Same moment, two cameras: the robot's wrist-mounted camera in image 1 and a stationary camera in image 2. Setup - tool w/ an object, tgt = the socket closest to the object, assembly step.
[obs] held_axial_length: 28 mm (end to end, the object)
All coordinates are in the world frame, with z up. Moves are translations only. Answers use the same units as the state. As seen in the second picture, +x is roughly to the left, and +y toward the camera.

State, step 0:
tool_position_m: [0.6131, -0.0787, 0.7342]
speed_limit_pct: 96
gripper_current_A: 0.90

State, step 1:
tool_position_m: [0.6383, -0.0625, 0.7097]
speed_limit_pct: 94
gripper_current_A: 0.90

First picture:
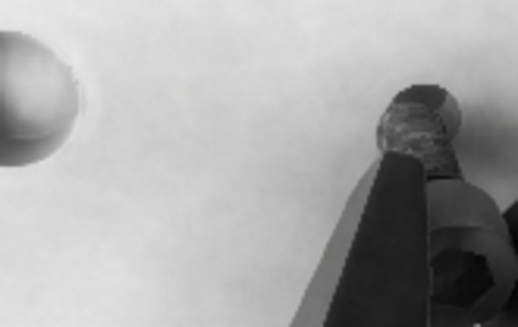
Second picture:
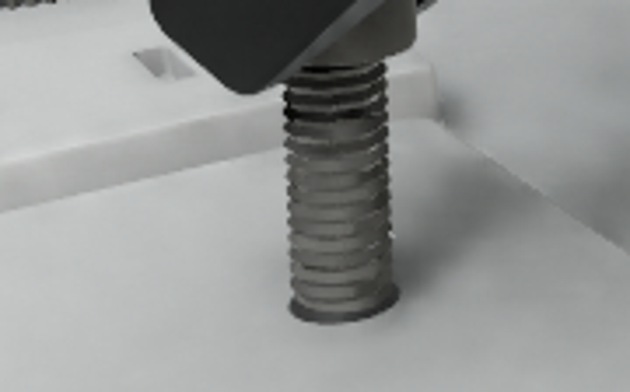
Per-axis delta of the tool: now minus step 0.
[0.0252, 0.0162, -0.0245]

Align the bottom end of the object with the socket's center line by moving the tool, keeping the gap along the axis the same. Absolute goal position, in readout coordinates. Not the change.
[0.6384, -0.0645, 0.7097]
